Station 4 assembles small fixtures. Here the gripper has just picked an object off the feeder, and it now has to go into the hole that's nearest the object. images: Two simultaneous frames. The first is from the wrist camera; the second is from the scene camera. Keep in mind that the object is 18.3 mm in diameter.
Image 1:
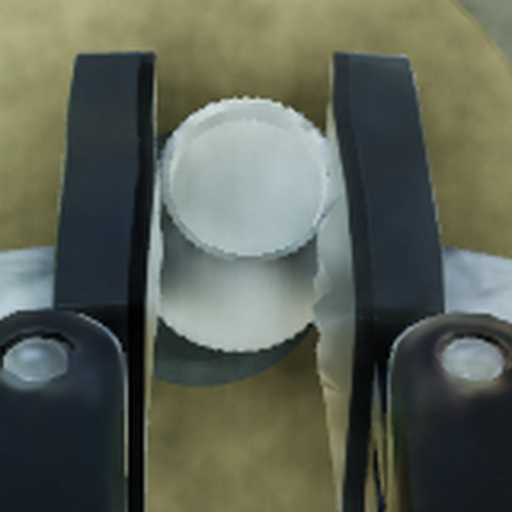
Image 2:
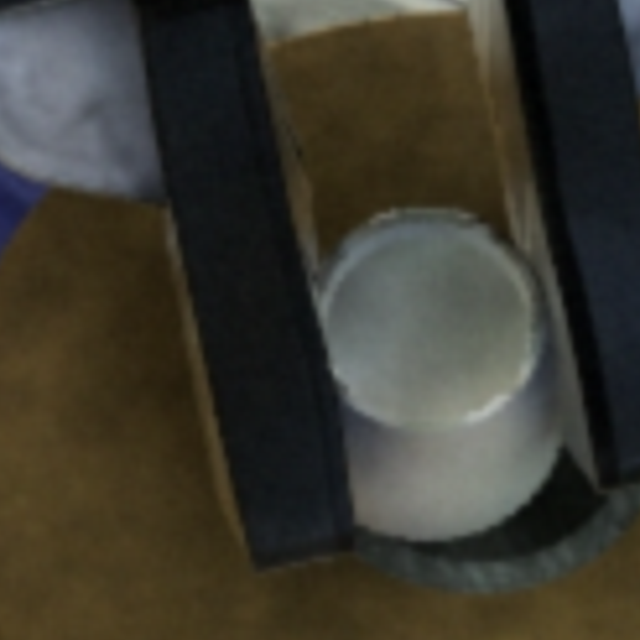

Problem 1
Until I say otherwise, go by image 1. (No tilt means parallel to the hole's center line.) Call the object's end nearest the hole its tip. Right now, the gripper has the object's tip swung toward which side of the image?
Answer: Left
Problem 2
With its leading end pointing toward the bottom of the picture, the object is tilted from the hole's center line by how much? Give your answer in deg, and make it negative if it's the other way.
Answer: 12
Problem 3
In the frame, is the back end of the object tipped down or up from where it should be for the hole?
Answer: up
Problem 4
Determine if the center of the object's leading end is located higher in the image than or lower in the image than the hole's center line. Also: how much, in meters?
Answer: lower, 0.001 m
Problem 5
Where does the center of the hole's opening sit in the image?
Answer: (202, 256)
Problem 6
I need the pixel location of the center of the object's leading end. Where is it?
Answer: (238, 258)
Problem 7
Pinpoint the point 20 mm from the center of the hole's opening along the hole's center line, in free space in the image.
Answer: (197, 226)
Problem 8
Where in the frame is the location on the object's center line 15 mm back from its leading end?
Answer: (244, 199)
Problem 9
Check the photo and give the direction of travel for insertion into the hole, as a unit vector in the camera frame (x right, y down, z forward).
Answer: [-0.04, 0.24, 0.97]
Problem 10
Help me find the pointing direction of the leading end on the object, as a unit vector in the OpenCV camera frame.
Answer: [-0.08, 0.45, 0.89]
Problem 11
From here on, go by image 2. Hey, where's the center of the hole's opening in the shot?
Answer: (477, 434)
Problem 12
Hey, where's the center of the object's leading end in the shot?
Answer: (426, 411)
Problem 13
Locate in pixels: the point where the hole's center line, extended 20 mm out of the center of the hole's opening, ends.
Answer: (478, 267)
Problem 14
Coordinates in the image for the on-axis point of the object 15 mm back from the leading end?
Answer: (427, 332)
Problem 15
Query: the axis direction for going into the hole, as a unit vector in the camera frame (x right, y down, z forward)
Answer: [-0.10, 0.53, 0.84]
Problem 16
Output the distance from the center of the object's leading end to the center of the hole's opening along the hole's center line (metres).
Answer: 0.003 m
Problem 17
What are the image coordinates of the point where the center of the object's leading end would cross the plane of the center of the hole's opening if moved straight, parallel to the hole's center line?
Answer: (426, 437)
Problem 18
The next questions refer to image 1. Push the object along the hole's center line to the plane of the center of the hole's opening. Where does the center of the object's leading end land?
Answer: (238, 262)
